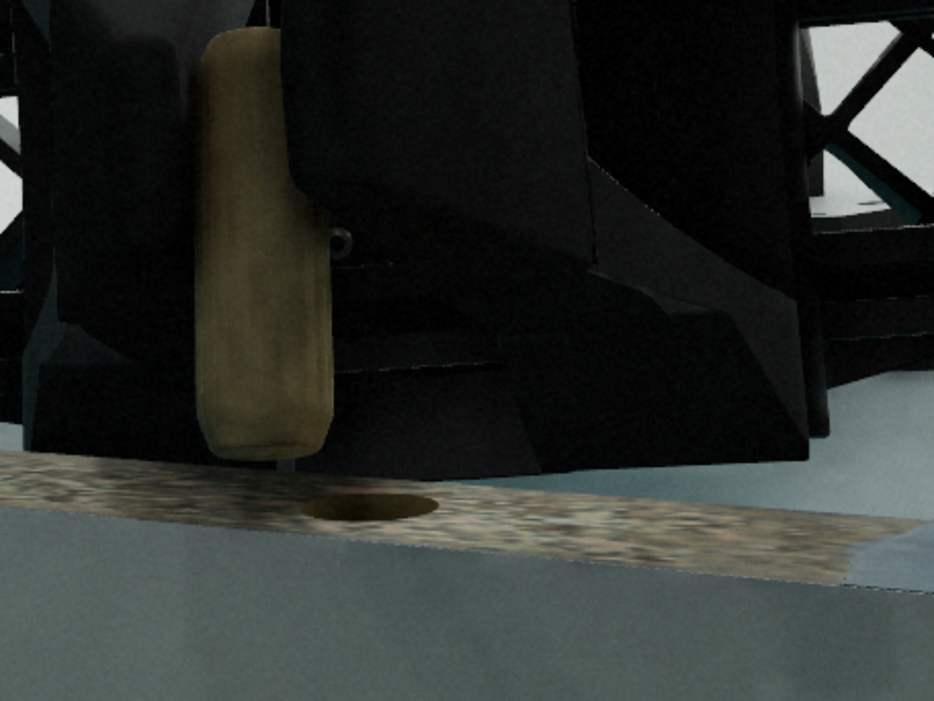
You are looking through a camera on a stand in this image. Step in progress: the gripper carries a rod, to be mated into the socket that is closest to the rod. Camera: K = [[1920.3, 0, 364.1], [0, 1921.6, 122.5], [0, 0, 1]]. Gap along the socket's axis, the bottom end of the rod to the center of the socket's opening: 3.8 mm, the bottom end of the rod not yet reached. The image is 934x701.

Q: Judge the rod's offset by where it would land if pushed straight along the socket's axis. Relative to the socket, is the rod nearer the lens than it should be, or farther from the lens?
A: Nearer
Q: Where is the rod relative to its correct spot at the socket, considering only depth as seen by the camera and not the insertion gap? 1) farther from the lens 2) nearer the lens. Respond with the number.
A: 2
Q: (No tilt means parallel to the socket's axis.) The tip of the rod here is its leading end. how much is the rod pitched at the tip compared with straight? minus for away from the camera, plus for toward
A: +20.1°
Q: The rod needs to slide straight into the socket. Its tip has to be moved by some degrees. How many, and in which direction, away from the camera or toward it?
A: 20.1 degrees, away from the camera.
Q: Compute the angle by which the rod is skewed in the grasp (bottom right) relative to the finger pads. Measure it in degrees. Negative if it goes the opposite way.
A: -0.2
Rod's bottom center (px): (266, 454)
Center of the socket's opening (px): (369, 508)
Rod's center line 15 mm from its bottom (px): (261, 197)
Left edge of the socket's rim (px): (298, 510)
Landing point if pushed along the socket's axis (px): (267, 522)
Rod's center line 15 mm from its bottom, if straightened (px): (259, 186)
